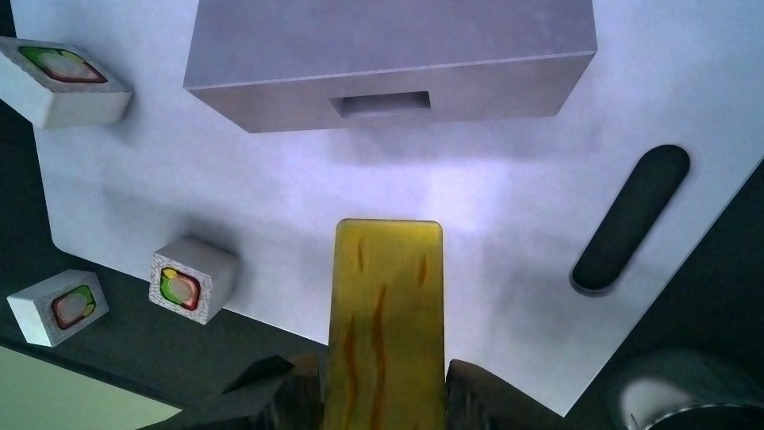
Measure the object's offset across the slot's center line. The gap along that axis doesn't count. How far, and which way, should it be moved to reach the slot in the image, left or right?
3.4 mm left

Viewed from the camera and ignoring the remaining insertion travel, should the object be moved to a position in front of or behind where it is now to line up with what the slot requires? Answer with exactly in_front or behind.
in_front

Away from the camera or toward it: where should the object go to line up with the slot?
Toward it

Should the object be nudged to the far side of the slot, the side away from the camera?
No

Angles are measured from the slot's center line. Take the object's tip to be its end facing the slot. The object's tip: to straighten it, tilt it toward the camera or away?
Toward, by 2°.
